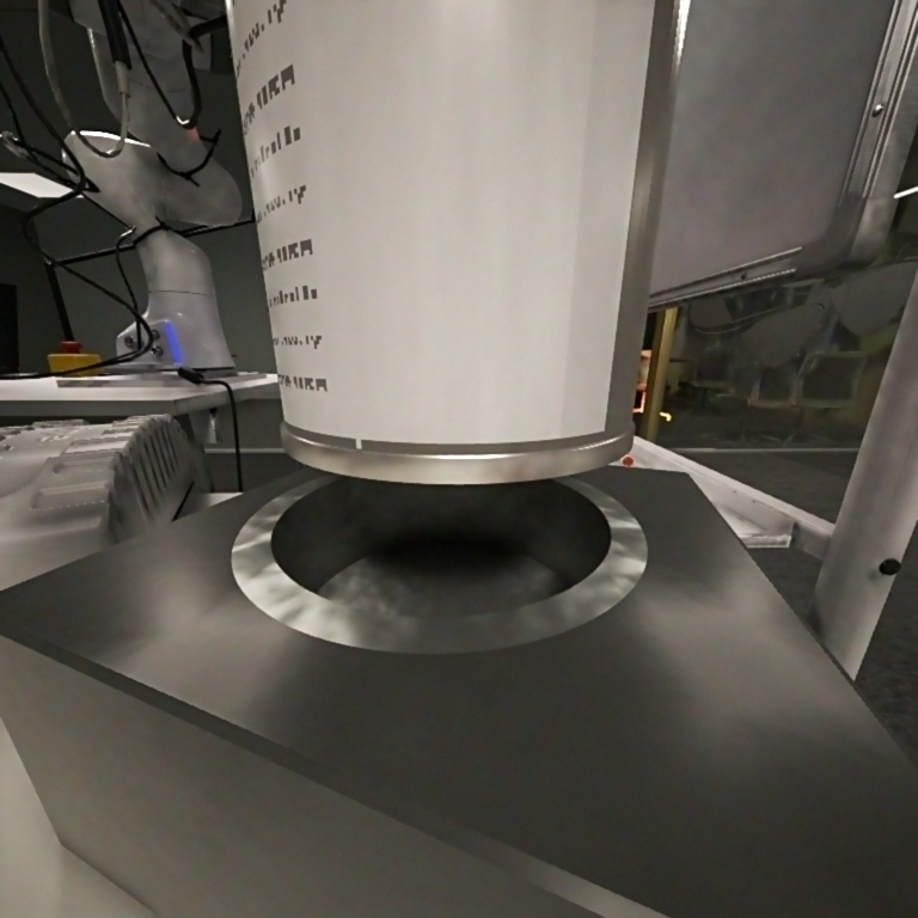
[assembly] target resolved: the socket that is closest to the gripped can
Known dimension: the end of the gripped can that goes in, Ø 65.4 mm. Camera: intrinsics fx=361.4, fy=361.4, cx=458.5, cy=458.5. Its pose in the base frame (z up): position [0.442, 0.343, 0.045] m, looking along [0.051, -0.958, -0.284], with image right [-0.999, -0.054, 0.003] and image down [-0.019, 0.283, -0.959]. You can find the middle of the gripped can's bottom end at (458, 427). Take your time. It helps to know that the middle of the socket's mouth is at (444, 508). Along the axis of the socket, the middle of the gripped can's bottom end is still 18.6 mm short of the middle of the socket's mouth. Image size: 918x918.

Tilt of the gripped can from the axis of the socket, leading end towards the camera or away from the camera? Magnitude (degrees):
0°

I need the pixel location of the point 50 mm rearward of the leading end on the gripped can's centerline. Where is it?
(457, 131)

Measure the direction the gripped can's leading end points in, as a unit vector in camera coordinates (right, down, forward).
[0.00, 0.96, 0.29]

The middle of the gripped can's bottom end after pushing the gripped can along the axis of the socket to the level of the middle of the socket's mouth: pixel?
(457, 510)

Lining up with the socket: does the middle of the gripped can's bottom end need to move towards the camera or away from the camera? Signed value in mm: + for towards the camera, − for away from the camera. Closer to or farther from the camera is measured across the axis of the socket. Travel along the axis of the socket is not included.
-1.6

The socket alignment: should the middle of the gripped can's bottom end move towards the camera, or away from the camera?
away

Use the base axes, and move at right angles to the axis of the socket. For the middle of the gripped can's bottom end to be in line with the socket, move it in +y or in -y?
-y

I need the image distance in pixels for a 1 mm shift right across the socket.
4.5

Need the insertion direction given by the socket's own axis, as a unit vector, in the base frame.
[0.00, 0.00, -1.00]

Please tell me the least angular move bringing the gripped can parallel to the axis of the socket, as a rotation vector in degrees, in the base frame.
[0, 0, 0]

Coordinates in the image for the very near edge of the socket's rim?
(439, 617)

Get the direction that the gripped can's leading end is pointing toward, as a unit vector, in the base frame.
[0.00, -0.01, -1.00]
